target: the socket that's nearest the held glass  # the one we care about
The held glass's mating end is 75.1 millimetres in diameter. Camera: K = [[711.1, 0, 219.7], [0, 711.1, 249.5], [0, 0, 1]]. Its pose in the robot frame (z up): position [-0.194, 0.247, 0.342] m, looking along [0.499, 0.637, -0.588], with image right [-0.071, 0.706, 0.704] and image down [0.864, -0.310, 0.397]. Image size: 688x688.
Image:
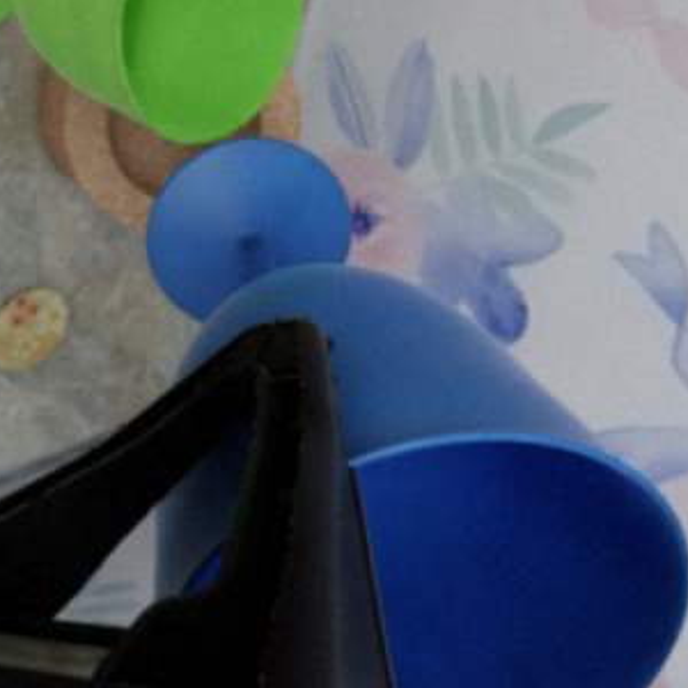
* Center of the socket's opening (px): (185, 128)
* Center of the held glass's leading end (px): (250, 238)
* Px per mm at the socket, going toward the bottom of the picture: 2.0
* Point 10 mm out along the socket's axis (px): (187, 132)
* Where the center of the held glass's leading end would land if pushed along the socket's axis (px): (204, 159)
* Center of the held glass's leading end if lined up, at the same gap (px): (224, 195)

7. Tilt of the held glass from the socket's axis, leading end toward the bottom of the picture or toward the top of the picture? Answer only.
Up

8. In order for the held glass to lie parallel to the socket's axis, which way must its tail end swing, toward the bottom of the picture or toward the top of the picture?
Up

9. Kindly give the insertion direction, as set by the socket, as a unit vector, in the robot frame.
[0.16, 0.58, -0.80]

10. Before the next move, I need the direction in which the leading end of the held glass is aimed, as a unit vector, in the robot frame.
[0.12, 0.61, -0.78]

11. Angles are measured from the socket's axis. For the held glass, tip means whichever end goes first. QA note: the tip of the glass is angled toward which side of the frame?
Right

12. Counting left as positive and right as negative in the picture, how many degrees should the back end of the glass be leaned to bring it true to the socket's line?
-2°

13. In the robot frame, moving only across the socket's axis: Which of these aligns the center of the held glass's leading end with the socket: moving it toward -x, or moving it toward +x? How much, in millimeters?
-x, 15.9 mm

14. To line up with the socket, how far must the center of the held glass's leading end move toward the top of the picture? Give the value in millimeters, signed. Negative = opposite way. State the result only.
16.6

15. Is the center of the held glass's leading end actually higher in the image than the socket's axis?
No

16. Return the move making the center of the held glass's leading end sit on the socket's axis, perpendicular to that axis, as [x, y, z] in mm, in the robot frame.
[-15.9, -6.6, -8.1]
